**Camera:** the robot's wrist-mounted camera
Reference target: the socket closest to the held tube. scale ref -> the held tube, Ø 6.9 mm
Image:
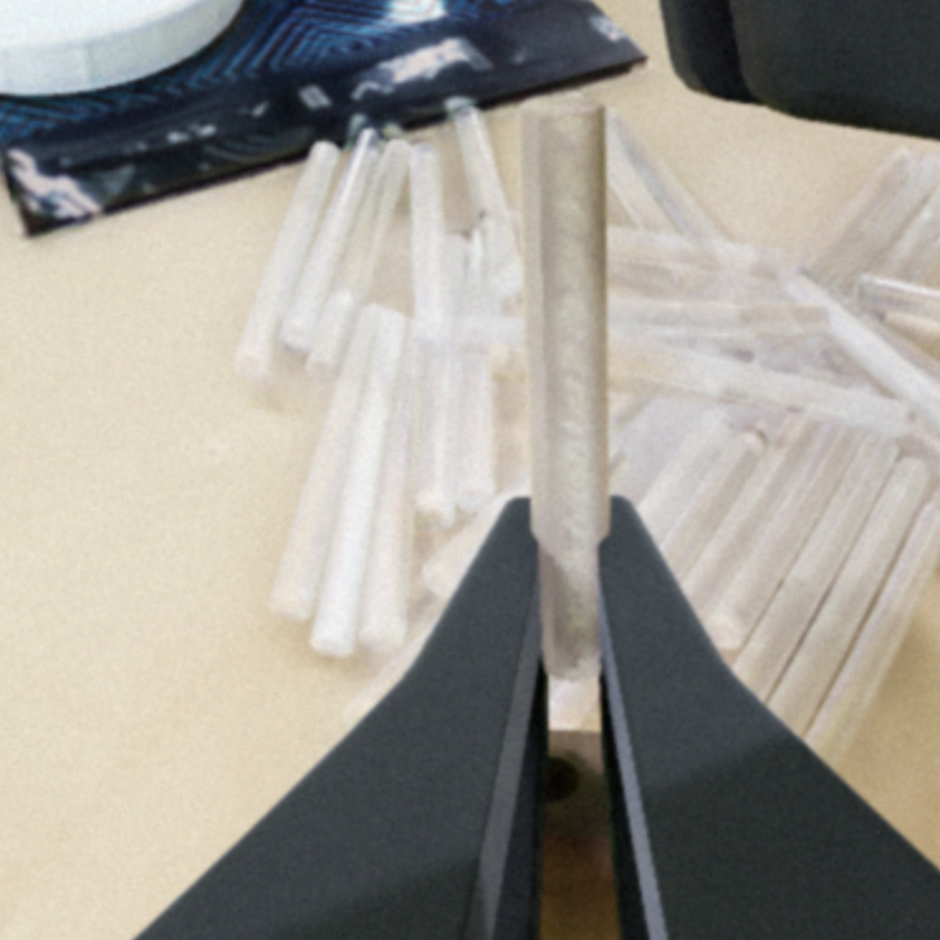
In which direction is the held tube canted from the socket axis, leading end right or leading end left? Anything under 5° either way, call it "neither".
neither
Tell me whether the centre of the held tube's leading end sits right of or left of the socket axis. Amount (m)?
right, 0.0032 m
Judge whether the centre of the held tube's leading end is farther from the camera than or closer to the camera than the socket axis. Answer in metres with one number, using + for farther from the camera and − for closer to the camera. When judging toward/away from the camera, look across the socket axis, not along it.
+0.0004
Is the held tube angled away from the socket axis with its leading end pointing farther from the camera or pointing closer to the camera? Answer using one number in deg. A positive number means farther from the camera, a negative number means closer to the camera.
+3
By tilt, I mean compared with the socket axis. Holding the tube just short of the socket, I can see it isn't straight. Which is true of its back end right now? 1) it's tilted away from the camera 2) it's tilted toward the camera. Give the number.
2
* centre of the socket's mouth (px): [542, 779]
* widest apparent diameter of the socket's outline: 75 px
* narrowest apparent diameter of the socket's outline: 48 px
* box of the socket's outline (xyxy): [504, 755, 579, 803]
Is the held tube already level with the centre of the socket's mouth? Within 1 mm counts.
no
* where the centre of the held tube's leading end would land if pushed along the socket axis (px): [574, 776]
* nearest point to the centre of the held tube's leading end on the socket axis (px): [540, 664]
